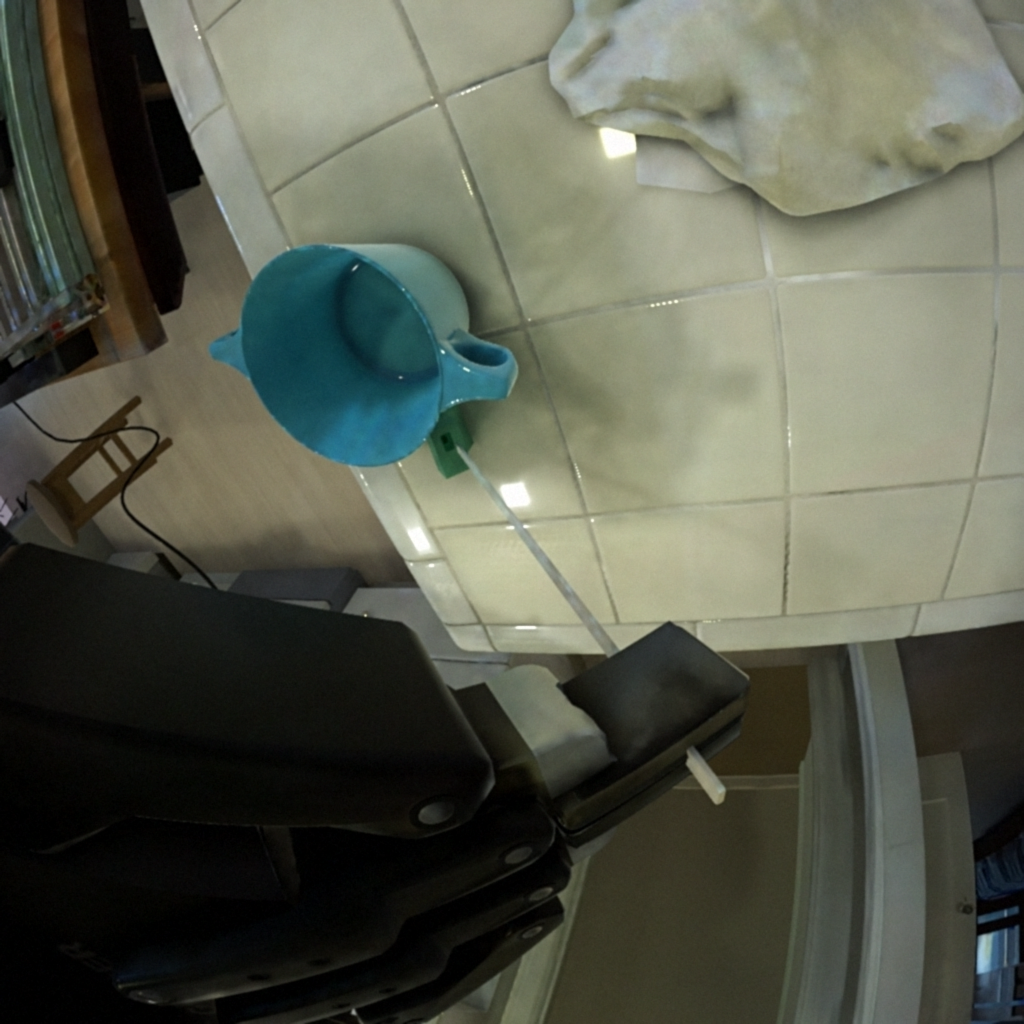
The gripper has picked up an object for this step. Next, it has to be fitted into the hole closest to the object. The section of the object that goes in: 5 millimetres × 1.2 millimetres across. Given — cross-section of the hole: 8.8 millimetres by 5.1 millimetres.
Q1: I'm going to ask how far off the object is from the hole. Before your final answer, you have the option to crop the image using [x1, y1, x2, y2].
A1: [410, 390, 510, 490]
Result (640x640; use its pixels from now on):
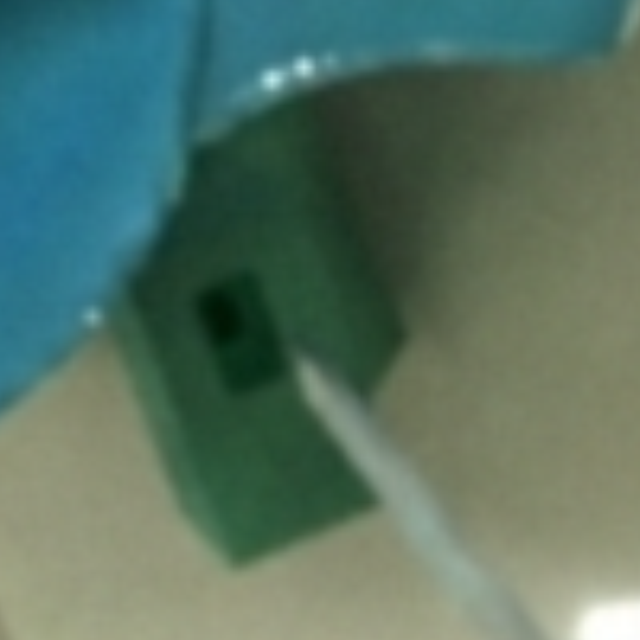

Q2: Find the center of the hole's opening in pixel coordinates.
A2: (241, 332)

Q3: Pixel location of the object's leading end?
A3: (306, 366)

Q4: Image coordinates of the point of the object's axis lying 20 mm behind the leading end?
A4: (374, 456)

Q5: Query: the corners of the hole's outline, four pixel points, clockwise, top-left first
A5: (190, 292), (253, 265), (291, 372), (229, 399)

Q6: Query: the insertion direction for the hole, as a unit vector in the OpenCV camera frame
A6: [-0.38, -0.35, 0.86]

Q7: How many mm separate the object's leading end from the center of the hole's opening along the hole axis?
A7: 20.7 mm

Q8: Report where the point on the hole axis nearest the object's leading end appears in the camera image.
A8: (321, 401)

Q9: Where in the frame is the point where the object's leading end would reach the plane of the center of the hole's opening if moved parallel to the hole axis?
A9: (227, 300)

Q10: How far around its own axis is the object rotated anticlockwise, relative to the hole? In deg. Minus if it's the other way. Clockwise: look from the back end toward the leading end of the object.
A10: -4

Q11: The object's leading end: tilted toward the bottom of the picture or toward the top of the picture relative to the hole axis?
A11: Up

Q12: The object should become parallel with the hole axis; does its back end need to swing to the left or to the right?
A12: Right

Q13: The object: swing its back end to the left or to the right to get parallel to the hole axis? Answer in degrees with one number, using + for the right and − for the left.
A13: 4

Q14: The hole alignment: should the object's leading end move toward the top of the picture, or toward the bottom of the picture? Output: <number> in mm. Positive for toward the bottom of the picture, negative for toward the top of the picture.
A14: 2.6

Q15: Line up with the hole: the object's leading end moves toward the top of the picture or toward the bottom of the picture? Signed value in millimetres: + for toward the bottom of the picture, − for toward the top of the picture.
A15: 2.6
